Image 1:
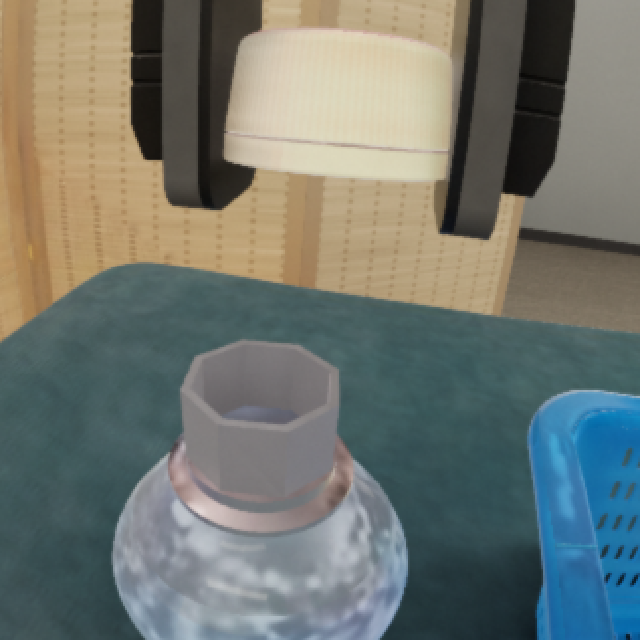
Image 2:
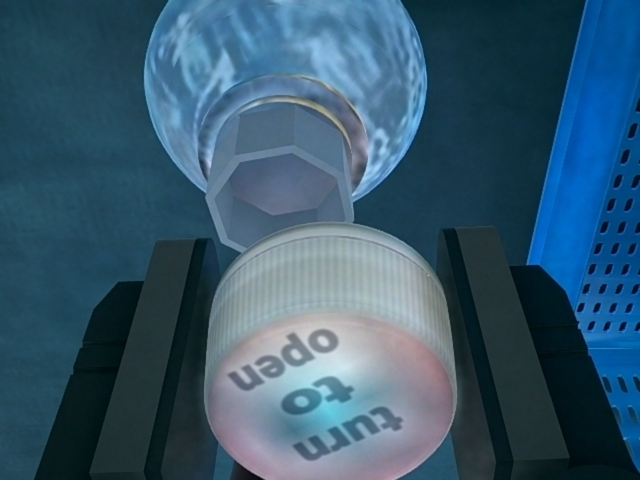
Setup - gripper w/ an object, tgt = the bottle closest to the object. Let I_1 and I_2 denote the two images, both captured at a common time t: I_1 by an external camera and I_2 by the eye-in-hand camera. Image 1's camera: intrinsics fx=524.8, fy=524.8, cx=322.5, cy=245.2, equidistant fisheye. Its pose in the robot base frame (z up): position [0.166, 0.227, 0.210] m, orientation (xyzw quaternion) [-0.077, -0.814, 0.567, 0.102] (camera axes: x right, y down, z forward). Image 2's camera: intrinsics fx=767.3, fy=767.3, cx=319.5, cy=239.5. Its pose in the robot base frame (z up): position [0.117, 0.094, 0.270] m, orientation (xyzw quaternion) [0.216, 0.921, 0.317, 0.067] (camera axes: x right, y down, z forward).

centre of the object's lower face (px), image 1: (335, 165)
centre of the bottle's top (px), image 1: (262, 379)
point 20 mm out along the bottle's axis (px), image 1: (266, 260)
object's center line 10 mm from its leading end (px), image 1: (341, 93)
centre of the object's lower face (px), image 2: (329, 321)
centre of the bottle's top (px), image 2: (280, 209)
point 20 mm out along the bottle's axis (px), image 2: (276, 286)
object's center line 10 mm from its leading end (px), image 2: (330, 372)
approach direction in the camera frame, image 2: [-0.01, -0.61, 0.79]
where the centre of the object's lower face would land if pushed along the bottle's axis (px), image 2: (325, 181)
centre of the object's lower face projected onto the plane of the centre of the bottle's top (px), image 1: (317, 370)
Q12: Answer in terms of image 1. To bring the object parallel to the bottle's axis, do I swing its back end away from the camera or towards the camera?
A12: towards
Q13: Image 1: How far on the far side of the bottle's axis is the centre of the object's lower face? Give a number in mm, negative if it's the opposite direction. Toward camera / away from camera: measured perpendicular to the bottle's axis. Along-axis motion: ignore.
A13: 3.6
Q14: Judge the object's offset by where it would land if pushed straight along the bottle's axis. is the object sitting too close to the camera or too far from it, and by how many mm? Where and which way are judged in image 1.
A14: too far from the camera, 3.6 mm
